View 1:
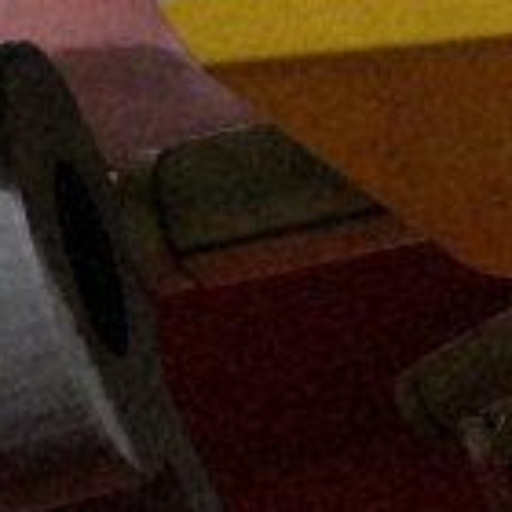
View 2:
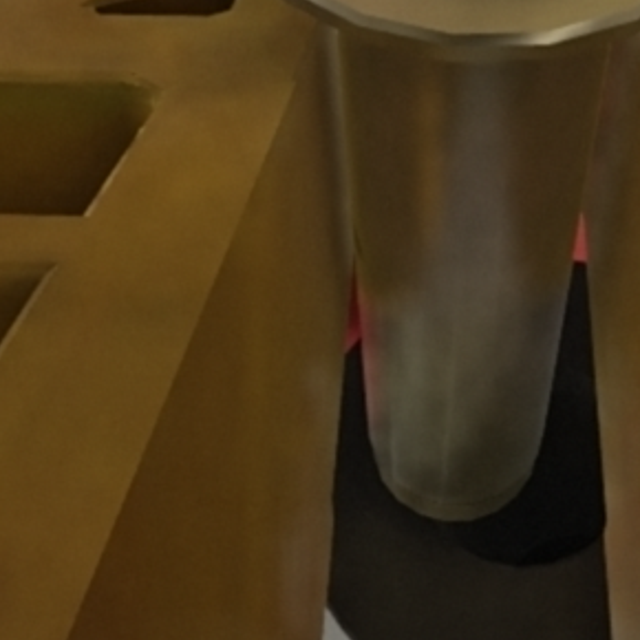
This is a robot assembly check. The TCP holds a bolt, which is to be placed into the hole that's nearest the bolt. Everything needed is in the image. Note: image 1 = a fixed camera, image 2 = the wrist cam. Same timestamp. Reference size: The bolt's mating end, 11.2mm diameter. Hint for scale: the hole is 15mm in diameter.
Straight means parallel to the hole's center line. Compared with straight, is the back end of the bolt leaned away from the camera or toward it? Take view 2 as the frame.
Toward the camera
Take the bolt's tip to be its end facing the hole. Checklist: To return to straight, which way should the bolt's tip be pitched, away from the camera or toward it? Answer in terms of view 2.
The tip should be pitched 5° toward the camera.
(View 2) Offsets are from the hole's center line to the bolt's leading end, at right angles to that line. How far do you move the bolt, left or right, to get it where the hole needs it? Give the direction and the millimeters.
4.2 mm right
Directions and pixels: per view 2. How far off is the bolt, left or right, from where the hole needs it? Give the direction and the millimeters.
4.2 mm left
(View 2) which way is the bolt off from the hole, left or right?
left
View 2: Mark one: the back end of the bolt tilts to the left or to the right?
right
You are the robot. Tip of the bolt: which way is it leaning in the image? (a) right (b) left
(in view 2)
b
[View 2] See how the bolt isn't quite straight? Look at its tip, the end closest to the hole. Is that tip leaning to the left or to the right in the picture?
Left
